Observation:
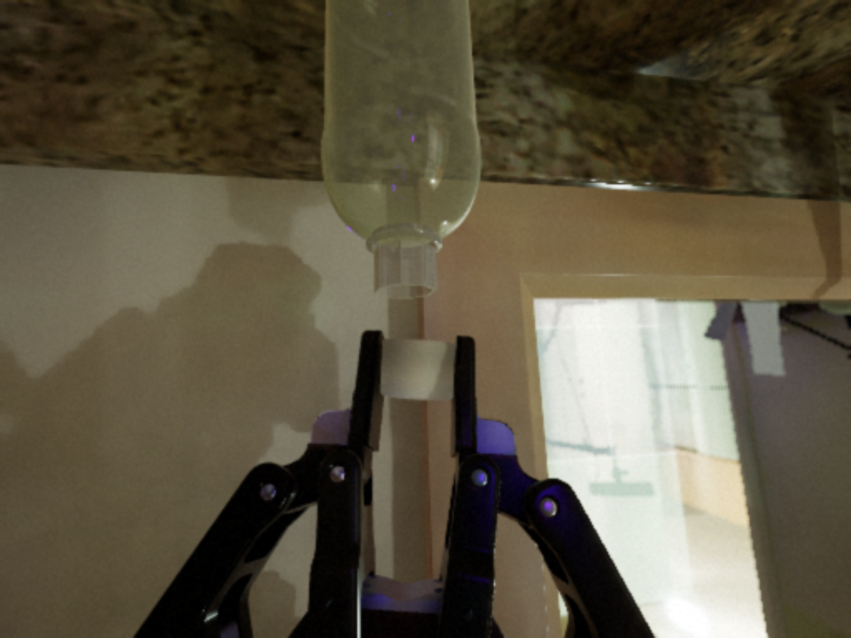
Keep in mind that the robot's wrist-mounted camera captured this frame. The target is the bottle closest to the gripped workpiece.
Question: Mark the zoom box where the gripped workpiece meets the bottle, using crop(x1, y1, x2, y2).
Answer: crop(340, 240, 530, 430)
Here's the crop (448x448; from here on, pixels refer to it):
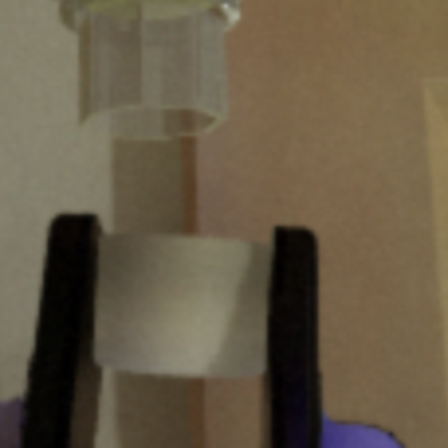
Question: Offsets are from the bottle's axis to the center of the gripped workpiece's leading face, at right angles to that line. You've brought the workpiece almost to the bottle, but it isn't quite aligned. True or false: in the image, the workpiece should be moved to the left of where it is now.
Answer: True
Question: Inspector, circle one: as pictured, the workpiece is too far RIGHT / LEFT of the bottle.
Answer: Right
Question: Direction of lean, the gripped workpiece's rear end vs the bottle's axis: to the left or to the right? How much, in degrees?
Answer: Left, 5°
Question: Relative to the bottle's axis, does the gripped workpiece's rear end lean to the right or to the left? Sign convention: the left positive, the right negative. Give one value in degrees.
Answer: 5
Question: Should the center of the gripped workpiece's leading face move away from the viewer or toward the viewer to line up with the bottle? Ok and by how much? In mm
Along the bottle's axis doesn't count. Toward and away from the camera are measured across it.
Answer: Hard to tell from this view: probably between 9 mm toward and 2 mm away. A closer look or another angle would help.
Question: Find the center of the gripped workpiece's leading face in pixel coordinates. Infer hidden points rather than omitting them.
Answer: (187, 242)
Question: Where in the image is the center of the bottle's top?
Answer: (153, 123)
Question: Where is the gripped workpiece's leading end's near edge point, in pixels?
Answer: (188, 235)
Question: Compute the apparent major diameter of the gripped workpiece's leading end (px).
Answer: 183 px
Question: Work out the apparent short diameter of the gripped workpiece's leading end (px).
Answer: 14 px
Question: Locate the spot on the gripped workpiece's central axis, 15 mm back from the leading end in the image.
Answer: (181, 341)
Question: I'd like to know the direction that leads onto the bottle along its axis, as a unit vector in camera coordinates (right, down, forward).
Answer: [-0.04, -0.98, 0.17]
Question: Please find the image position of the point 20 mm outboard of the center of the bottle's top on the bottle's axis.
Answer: (157, 252)
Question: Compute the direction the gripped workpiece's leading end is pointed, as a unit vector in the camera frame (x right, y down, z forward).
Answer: [0.06, -0.99, 0.14]
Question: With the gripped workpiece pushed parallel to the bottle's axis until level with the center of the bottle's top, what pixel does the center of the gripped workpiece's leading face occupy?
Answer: (183, 126)
